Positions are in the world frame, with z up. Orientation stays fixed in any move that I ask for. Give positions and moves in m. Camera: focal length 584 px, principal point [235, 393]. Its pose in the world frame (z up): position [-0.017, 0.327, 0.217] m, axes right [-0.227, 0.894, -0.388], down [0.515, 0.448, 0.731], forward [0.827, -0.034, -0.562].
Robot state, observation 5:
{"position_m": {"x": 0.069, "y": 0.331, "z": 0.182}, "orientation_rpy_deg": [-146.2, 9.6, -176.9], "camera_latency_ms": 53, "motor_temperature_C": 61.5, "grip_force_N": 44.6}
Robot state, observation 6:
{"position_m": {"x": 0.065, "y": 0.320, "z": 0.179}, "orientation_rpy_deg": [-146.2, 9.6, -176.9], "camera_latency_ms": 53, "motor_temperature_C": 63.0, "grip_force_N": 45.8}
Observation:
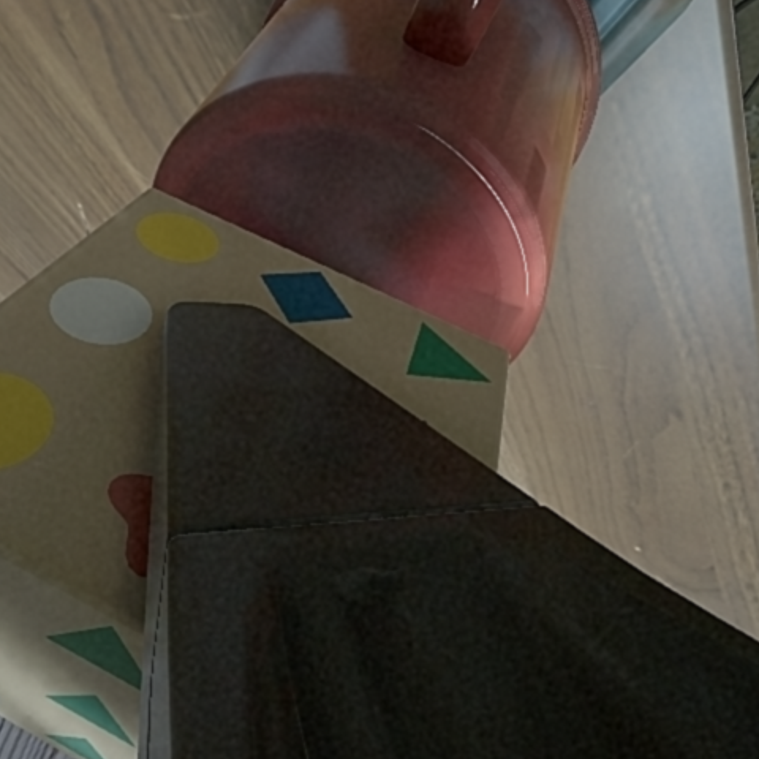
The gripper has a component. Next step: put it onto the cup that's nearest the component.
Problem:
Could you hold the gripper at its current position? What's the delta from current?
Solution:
{"x": 0.000, "y": 0.000, "z": 0.000}
